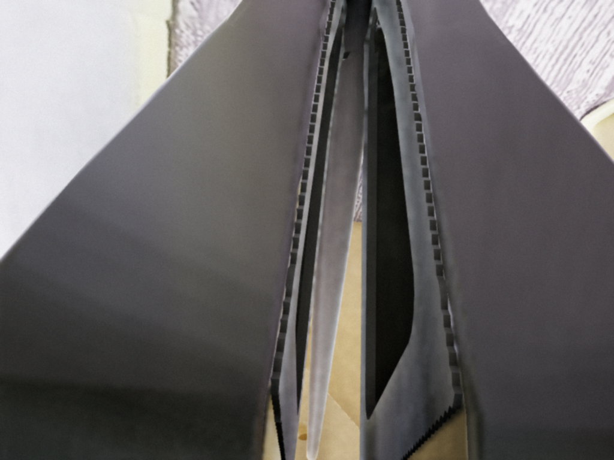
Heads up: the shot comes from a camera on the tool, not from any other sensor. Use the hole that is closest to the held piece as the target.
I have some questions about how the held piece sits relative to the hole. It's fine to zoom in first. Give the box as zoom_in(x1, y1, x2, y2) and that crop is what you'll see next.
zoom_in(270, 360, 370, 460)
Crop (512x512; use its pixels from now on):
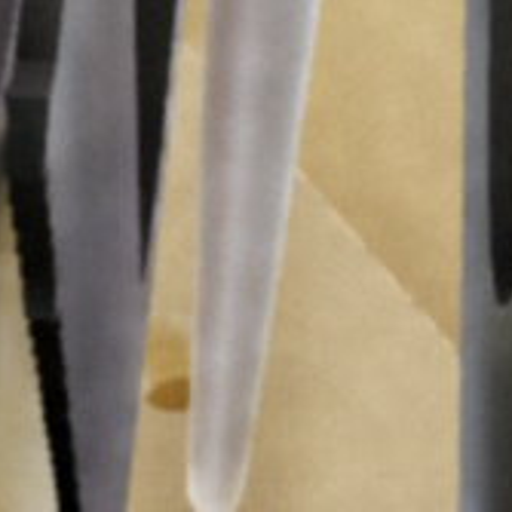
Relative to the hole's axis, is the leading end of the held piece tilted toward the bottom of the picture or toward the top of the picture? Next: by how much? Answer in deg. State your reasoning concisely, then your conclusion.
Leading end at [214, 493]
50 mm back along its center line: [243, 195]
If it were straight, that would be at [216, 416]
The difference has a component of 223.8 px toward the top of the picture
At about 18.64 px/mm, that's 223.8 / 18.64 = 12.0 mm
Its tail end leans asin(12.0 / 50) = 14° that way, so its leading end points toward the bottom of the picture
Answer: 14° down
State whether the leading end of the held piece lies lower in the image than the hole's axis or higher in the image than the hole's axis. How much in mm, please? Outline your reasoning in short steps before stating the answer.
Leading end at [214, 493], hole at [176, 362]
Gap along the axis ≈ 7.6 mm
Pushed straight in, it lands at [214, 502]
Its miss has a component of 139.5 px toward the bottom of the picture
Scale that way ≈ 15.04 px/mm
Offset = 139.5 / 15.04 = 9.3 mm
Answer: 9.3 mm lower
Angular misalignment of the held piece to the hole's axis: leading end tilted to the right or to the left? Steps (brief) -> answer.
Leading end at [214, 493]
50 mm back along its center line: [243, 195]
If it were straight, that would be at [216, 416]
The difference has a component of 28.1 px to the right
At about 18.19 px/mm, that's 28.1 / 18.19 = 1.5 mm
Its tail end leans asin(1.5 / 50) = 2° that way, so its leading end points to the left
Answer: Left
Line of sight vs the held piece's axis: 19°
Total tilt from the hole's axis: 14°
